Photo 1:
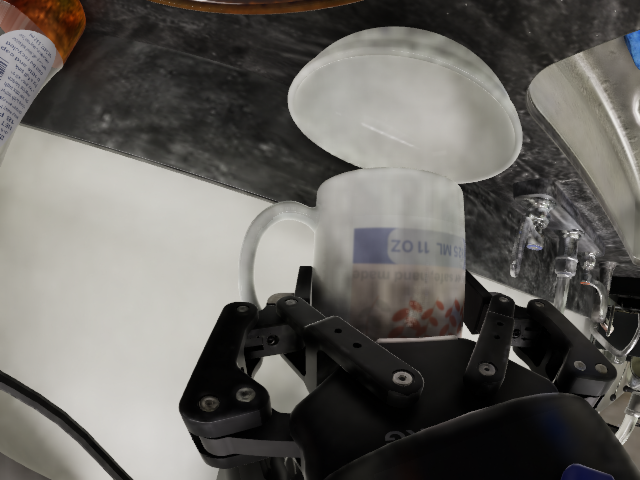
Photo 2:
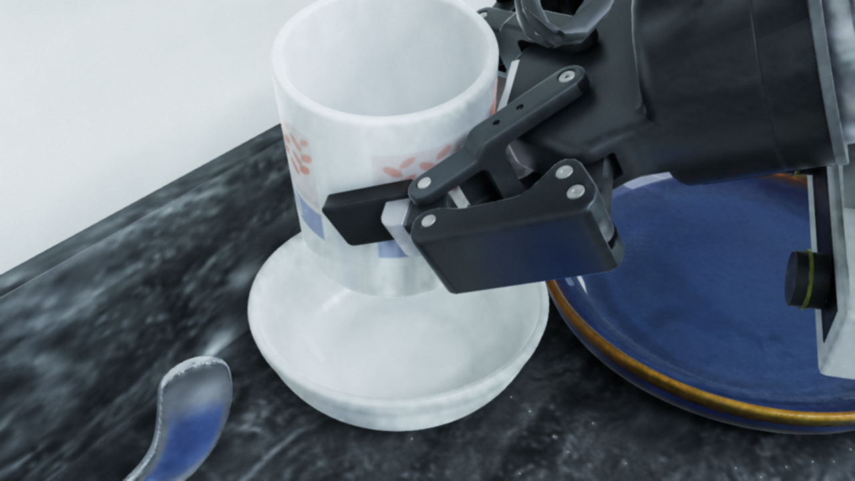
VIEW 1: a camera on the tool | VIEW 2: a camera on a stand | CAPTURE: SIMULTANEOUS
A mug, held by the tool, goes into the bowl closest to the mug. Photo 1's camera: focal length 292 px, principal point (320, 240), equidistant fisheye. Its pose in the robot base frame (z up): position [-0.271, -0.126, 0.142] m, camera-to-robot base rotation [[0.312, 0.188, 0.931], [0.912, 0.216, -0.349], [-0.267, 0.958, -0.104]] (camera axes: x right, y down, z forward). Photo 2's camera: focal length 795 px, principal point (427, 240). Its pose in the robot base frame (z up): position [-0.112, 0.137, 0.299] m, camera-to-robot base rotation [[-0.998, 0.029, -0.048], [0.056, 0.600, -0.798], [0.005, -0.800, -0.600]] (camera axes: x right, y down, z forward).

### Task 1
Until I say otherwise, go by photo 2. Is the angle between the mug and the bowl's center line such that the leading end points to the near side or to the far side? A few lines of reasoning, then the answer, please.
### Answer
If it were straight, the mug would be seen about 54° from end-on
It's seen about 42° from end-on
Its rear end leans 54 - 42 = 12° to the near side, so its leading end points to the far side
So: Far side
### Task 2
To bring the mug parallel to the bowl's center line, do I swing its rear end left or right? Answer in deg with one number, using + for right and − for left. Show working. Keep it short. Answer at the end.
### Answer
Leading end at (394, 226)
50 mm back along its center line: (390, 142)
If it were straight, that would be at (392, 126)
The difference has a component of 2.7 px left
At about 2.48 px/mm, that's 2.7 / 2.48 = 1.1 mm
Its rear end leans asin(1.1 / 50) = 1° that way, so its leading end points right
So: 1
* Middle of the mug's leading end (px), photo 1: (390, 194)
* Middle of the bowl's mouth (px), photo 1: (401, 136)
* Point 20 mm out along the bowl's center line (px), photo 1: (395, 166)
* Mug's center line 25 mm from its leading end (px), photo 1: (389, 238)
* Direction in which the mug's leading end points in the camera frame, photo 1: [0.06, -0.99, 0.15]
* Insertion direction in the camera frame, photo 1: [0.27, -0.96, 0.10]
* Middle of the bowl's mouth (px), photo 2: (398, 290)
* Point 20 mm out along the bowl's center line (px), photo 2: (398, 256)
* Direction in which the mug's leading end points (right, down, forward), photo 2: [0.01, 0.65, 0.76]
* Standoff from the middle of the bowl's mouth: 37.5 mm
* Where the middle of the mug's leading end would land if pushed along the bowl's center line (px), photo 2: (396, 290)
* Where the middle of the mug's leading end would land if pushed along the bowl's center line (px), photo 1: (402, 137)
